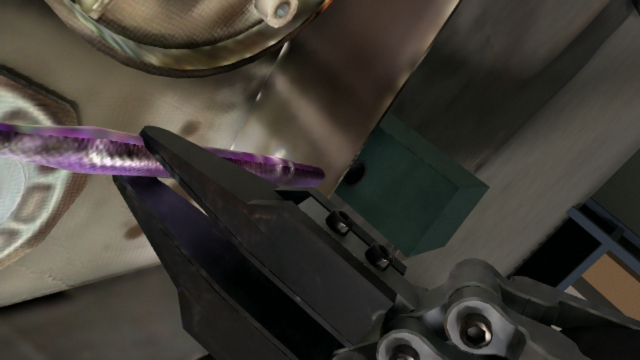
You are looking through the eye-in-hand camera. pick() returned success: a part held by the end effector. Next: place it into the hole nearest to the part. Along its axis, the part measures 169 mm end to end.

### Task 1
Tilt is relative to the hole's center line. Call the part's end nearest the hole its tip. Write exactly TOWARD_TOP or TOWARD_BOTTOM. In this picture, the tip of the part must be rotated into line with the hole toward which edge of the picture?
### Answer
TOWARD_TOP

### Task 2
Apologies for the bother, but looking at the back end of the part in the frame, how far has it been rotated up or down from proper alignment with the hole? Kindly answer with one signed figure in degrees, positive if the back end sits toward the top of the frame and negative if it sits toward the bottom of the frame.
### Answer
+3°

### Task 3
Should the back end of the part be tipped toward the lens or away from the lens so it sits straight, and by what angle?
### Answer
Away from the lens, 5°

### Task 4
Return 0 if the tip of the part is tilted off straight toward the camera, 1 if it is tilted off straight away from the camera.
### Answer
1

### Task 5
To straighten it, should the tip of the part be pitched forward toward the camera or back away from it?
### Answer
The tip should be pitched forward toward the camera.

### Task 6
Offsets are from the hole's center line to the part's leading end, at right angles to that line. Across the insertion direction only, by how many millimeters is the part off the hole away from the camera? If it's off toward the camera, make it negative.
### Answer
+2.7 mm

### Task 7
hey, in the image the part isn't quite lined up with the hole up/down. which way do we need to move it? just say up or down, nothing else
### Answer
up
